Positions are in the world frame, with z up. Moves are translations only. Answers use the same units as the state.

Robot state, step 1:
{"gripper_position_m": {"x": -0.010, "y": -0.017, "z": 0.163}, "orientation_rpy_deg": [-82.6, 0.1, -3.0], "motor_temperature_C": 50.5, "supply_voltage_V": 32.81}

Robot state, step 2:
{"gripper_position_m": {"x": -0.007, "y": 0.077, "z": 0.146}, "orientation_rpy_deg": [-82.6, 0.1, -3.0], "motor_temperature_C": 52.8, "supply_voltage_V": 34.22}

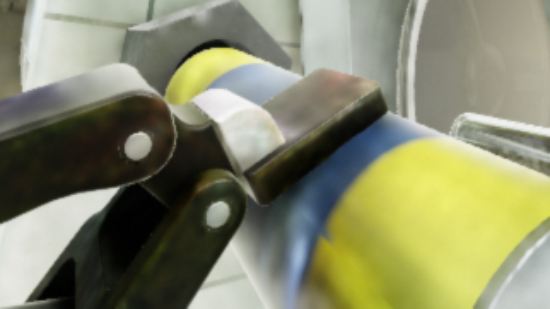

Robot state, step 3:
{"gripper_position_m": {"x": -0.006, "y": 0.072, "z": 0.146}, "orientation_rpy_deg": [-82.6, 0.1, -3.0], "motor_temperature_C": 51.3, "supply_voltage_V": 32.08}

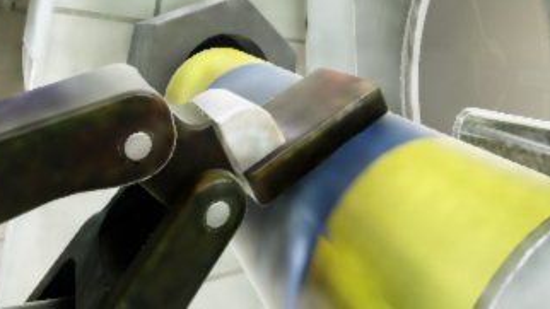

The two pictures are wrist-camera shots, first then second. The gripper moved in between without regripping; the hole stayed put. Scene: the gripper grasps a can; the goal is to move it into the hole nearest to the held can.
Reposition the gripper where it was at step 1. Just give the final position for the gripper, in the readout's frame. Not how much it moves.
{"x": -0.010, "y": -0.017, "z": 0.163}
